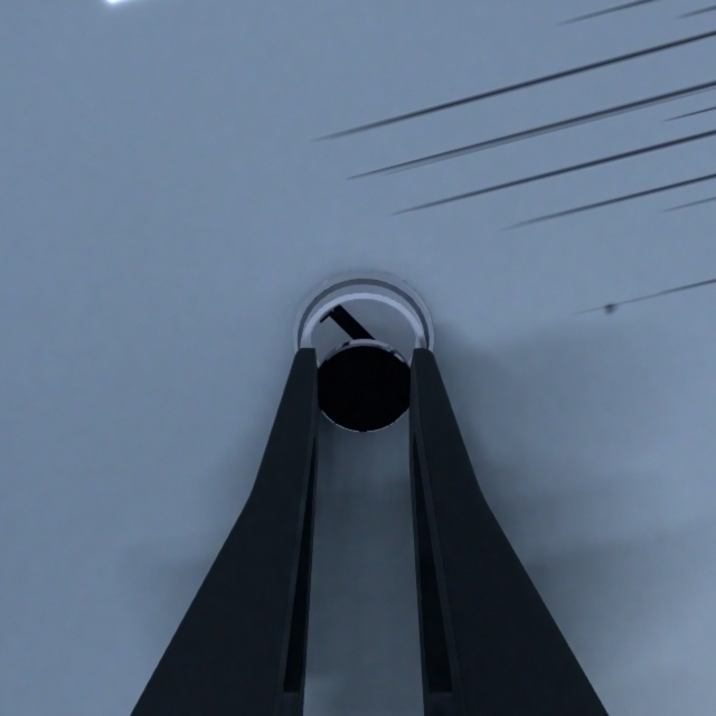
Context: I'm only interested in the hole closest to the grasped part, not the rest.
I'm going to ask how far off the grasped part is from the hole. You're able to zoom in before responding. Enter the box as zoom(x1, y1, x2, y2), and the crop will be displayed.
zoom(250, 260, 510, 520)
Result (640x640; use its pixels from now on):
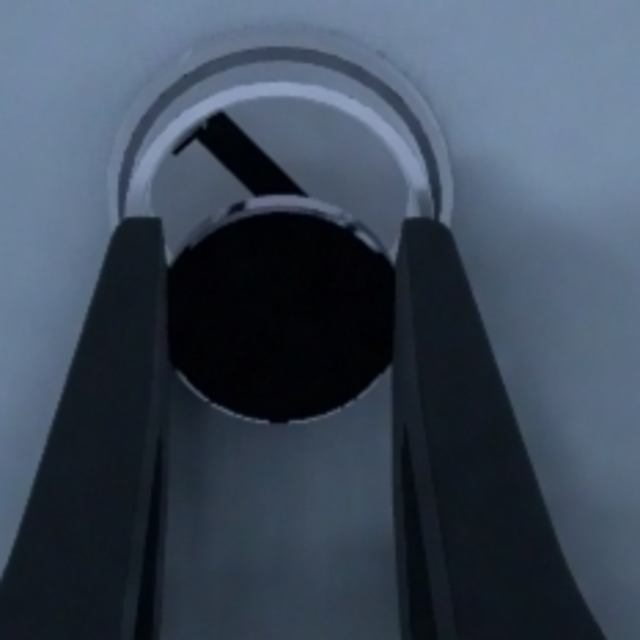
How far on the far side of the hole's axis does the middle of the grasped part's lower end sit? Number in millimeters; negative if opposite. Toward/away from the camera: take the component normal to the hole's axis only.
6
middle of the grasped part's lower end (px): (281, 302)
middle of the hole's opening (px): (279, 228)
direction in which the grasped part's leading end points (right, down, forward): [0.00, -0.42, 0.91]
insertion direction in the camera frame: [0.01, -0.41, 0.91]
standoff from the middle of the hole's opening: 2 mm
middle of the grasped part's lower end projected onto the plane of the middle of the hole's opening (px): (281, 291)
